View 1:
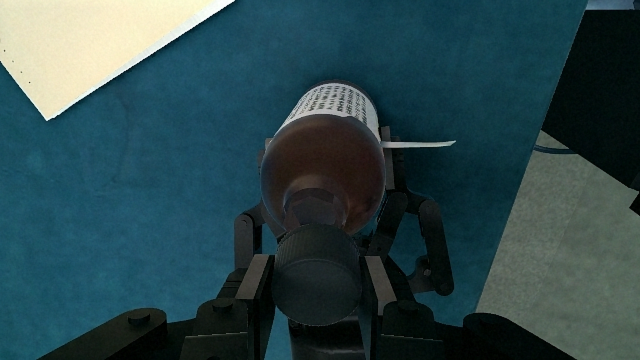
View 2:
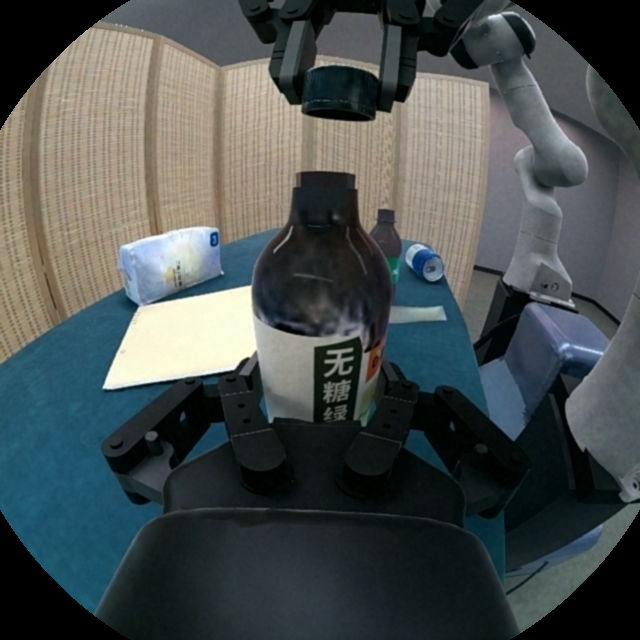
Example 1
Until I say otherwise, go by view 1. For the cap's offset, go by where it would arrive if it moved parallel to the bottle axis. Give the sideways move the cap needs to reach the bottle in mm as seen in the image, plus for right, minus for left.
-4.3 mm
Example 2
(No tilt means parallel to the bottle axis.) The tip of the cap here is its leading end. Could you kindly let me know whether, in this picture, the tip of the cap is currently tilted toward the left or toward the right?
The tip is tilted toward the left.
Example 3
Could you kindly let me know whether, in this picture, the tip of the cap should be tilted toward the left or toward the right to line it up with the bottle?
The tip should be tilted toward the right.
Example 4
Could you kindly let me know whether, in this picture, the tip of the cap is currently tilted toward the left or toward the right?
The tip is tilted toward the left.
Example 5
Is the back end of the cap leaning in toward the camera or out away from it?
away
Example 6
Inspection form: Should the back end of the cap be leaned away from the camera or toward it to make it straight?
The back end should be leaned 5.8° toward the camera.
